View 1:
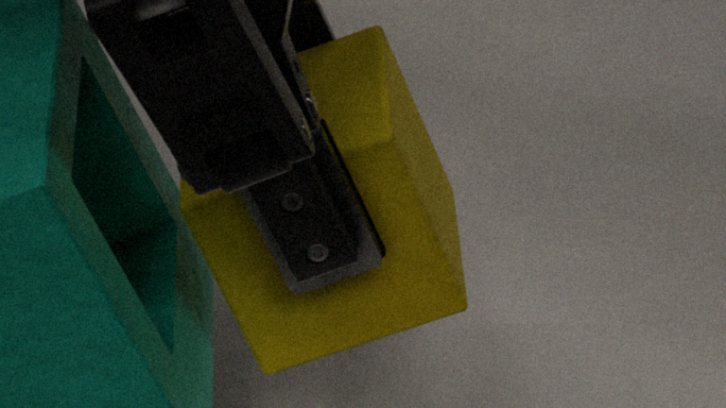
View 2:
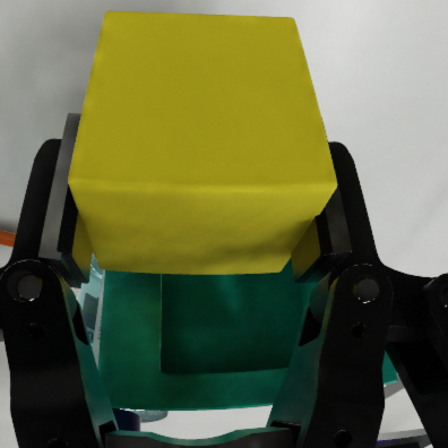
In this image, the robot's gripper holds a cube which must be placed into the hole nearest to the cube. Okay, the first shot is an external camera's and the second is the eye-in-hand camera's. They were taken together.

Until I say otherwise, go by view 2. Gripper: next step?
Move the cube 24.1 mm right and 19.8 mm toward the camera. Then guide it straight in.
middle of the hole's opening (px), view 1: (127,203)
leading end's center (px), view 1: (222,233)
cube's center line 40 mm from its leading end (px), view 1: (385,177)
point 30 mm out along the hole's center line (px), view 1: (253,158)
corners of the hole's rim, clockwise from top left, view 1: (82,53), (176,225), (173,358), (70,179)
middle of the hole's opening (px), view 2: (247,288)
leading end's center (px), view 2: (191,196)
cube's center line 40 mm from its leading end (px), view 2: (200,113)
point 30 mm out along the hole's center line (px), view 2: (268,256)
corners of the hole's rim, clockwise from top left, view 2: (162,213), (316,209), (340,359), (159,373)
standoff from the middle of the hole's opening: 11.2 mm
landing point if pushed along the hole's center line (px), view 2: (189,211)
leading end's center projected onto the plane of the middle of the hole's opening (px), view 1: (177,249)
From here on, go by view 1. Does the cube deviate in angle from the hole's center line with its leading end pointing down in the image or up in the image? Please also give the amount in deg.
up, 1°
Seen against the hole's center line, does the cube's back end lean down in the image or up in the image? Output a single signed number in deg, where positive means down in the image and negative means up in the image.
1
